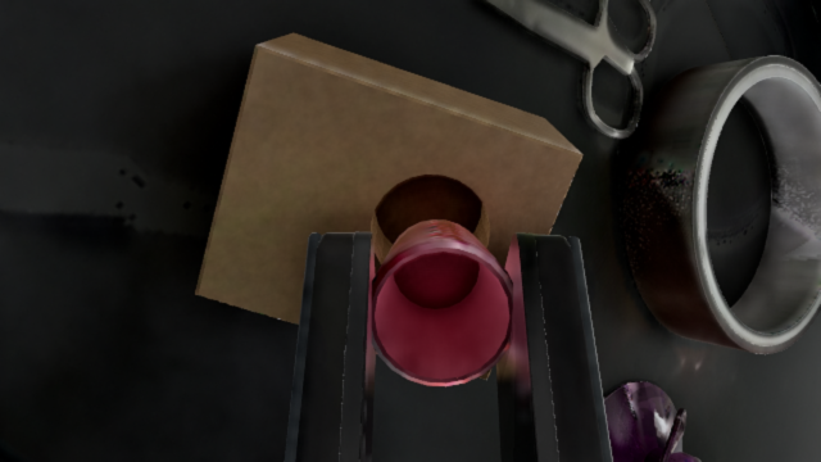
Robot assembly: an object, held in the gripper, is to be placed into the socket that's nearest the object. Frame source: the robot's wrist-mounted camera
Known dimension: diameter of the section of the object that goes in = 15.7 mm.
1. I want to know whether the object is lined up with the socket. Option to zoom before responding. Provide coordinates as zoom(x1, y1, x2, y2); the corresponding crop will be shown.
zoom(330, 140, 600, 410)
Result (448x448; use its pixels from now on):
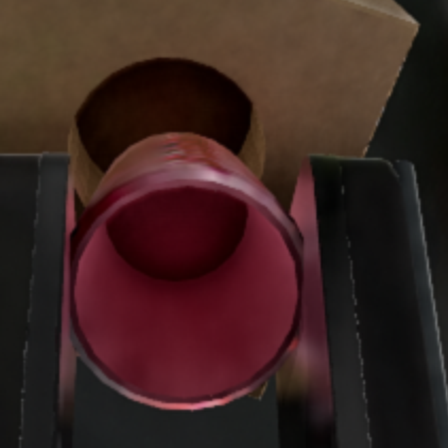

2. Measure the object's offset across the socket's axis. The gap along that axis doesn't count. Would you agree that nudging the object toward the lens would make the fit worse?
No

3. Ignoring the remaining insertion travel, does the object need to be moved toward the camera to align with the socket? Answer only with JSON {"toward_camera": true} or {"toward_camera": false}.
{"toward_camera": true}
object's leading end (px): [175, 206]
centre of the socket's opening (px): [166, 154]
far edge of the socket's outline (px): [173, 245]
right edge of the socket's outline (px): [266, 146]
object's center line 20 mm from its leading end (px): [186, 293]
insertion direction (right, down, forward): [0.01, -0.34, 0.94]
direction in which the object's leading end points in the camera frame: [0.00, -0.24, 0.97]
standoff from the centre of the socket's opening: 5 mm
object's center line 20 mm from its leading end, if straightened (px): [184, 321]
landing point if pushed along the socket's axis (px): [173, 183]
